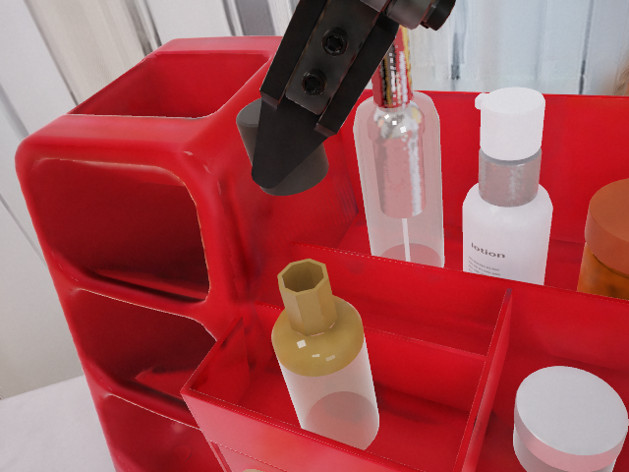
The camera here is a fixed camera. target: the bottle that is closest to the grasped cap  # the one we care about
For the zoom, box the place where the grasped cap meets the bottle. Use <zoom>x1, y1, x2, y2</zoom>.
<zoom>180, 130, 410, 360</zoom>
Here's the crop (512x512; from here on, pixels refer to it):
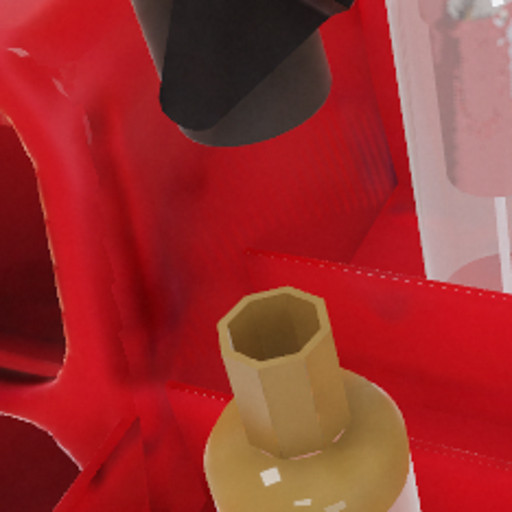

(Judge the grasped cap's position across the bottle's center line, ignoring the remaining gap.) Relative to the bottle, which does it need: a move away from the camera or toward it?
toward

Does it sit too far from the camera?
Yes.

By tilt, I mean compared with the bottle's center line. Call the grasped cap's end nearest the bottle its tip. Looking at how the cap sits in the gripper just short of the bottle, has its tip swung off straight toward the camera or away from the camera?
Its tip has swung 2° toward the camera.

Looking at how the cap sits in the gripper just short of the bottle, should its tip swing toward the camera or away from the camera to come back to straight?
Its tip should swing 2° away from the camera.

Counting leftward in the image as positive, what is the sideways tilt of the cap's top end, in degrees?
4°

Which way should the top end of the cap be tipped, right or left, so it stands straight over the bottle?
It should be tipped right.
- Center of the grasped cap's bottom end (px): (255, 103)
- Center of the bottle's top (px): (273, 326)
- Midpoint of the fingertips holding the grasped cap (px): (203, 80)
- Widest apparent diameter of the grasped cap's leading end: 161 px
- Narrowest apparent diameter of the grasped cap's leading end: 79 px
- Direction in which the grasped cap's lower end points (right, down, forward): [0.25, 0.77, 0.59]

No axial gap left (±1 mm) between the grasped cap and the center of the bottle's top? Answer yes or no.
No
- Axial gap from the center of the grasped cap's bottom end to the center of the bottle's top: 32.5 mm
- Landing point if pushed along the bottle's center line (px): (297, 282)
